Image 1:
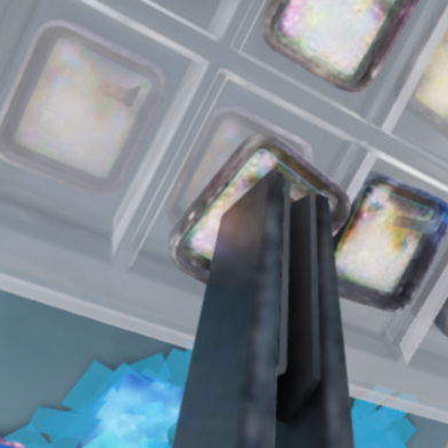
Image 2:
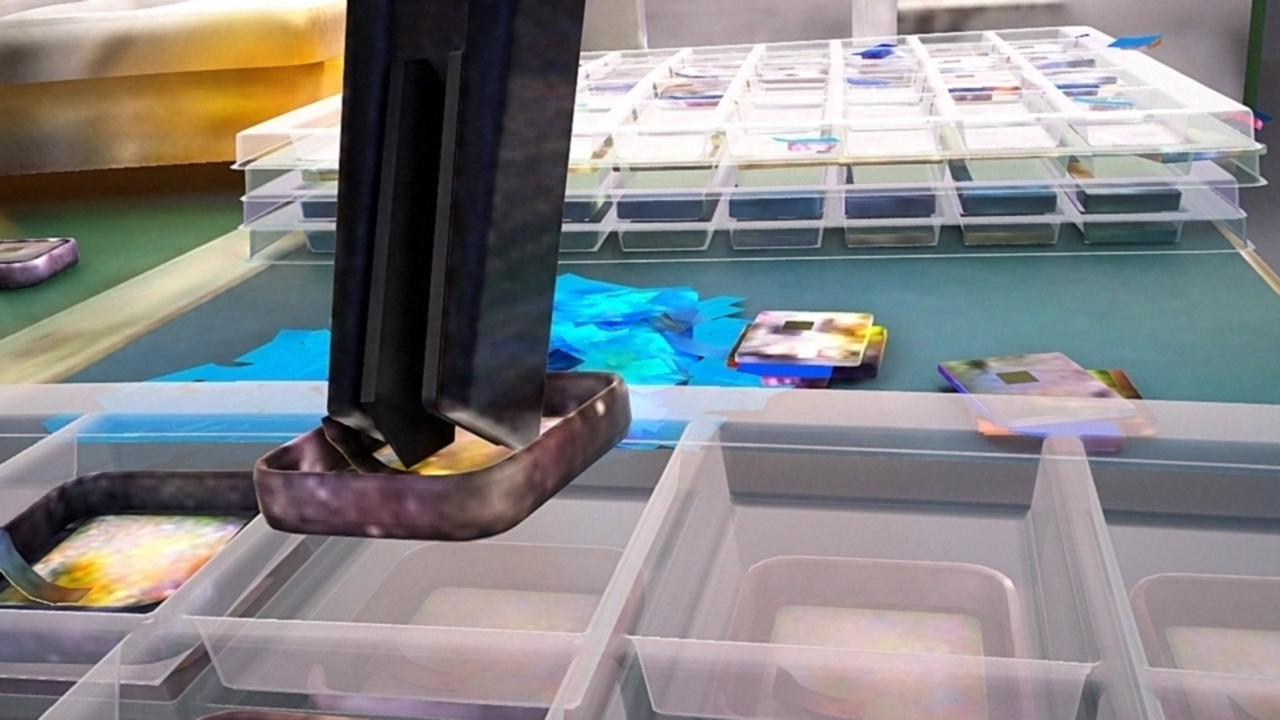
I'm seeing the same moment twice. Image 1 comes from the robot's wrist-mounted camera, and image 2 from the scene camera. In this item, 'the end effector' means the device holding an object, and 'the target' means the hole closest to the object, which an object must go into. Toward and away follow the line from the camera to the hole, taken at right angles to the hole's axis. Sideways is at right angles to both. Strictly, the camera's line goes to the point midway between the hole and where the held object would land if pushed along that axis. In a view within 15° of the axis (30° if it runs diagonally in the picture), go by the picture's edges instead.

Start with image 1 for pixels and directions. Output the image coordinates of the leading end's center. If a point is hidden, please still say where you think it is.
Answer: (257, 217)
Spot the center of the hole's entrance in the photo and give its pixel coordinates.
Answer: (252, 205)
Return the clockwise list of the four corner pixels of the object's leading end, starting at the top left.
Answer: (257, 120), (348, 193), (257, 300), (157, 243)
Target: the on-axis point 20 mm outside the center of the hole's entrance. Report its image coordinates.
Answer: (266, 229)
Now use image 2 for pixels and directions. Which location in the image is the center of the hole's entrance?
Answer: (470, 505)
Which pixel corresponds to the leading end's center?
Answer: (458, 478)
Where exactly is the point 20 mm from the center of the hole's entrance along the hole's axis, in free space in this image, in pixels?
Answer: (456, 370)
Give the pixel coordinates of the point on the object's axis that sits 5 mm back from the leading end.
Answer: (452, 445)
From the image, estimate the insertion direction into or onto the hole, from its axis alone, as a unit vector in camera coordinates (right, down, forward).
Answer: [0.05, 0.95, 0.32]
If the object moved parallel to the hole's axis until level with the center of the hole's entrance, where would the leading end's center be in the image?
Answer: (460, 498)
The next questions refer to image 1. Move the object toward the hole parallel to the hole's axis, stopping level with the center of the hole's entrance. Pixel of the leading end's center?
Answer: (255, 213)
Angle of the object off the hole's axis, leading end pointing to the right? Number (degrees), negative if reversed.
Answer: 0
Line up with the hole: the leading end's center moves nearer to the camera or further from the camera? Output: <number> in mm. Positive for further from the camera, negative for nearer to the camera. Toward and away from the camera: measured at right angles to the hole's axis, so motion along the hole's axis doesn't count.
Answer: -3.0
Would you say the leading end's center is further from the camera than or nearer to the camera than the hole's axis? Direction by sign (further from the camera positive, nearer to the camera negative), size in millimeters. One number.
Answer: 3.0
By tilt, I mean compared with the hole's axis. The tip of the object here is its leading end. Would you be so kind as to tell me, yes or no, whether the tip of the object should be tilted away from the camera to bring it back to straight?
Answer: Yes
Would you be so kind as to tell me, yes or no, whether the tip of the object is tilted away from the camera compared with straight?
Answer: No
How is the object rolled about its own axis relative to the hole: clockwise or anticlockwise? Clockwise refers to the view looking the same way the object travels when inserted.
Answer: clockwise
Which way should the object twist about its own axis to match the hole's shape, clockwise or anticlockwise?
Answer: anticlockwise
